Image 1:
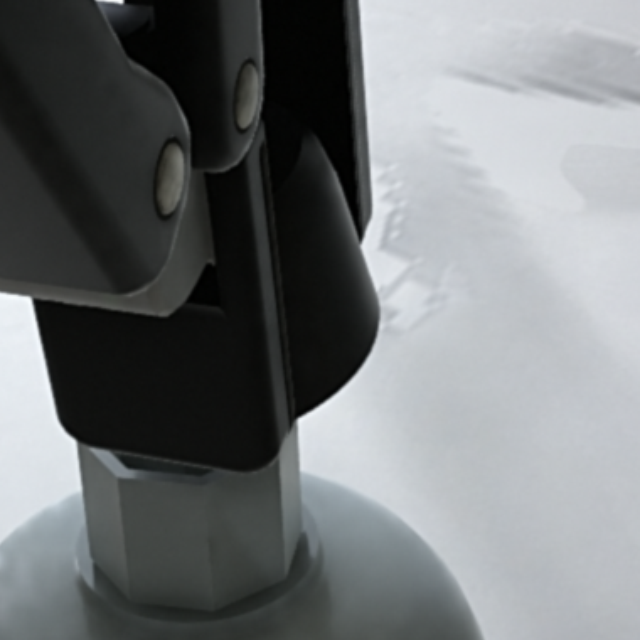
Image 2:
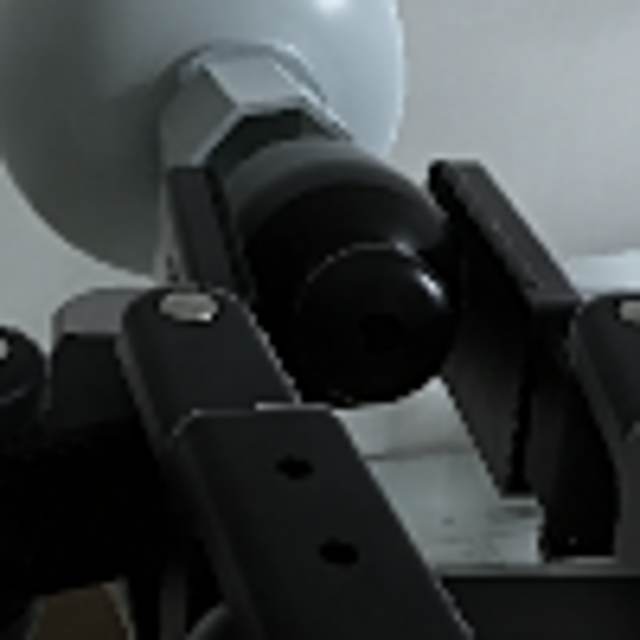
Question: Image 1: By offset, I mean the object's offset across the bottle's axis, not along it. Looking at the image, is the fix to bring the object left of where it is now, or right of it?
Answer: The fix is to bring it left.
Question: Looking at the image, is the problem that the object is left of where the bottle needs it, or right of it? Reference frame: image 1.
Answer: It's right of it.
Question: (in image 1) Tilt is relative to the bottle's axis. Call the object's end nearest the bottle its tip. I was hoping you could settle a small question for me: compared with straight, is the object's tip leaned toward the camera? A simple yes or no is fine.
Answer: No
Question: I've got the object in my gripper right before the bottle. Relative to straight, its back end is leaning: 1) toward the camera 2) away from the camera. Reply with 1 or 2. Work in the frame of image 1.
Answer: 1
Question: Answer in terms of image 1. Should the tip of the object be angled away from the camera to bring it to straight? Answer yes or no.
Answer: no
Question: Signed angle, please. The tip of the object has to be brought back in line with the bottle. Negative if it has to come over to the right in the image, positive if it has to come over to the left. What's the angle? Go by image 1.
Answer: 15°
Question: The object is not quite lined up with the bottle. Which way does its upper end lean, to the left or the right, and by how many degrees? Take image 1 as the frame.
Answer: To the left, 15°
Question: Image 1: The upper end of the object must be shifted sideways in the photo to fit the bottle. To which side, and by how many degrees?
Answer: Right, 15°
